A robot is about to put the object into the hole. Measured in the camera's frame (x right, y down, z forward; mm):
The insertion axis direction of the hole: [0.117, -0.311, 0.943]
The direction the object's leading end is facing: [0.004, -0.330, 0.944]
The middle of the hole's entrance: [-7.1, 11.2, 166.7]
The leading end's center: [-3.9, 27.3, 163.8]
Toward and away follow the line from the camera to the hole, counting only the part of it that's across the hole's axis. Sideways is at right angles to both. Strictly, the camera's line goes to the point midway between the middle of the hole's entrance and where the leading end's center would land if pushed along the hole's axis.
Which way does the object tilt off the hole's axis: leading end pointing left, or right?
Left
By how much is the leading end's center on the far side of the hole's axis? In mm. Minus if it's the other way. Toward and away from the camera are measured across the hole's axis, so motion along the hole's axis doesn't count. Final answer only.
12.4
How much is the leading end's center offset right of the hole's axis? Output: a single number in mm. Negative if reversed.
8.4
